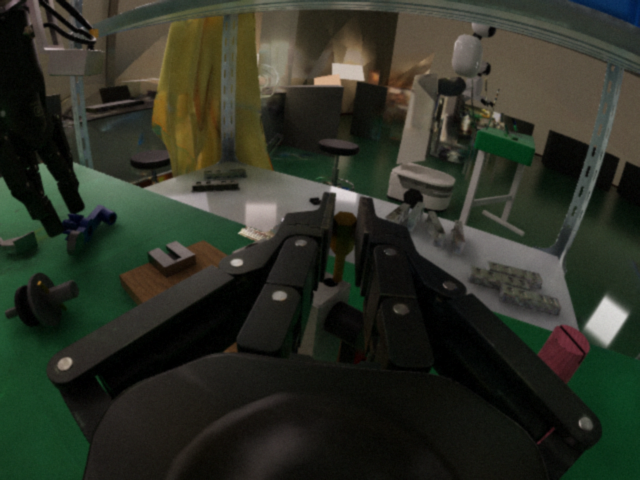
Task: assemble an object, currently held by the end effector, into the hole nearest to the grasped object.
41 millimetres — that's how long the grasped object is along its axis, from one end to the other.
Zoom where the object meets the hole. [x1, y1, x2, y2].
[300, 200, 400, 300]
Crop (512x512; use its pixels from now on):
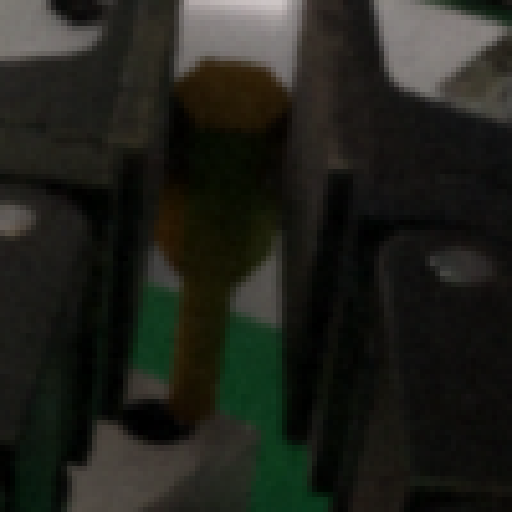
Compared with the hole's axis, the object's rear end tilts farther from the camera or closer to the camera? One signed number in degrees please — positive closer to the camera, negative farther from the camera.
14
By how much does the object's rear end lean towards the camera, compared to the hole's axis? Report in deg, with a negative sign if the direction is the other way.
14
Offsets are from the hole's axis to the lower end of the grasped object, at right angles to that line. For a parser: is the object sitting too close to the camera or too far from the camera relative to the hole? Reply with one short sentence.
It is too far from the camera.
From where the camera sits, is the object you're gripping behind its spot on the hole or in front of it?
Behind
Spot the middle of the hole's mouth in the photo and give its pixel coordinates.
(157, 422)
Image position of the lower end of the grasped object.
(191, 410)
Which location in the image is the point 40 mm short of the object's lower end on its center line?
(231, 102)
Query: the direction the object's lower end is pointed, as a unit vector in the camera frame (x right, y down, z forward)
[-0.05, 0.75, 0.66]
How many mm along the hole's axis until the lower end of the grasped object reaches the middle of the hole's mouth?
0.9 mm
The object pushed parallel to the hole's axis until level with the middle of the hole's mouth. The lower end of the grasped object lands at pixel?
(189, 417)
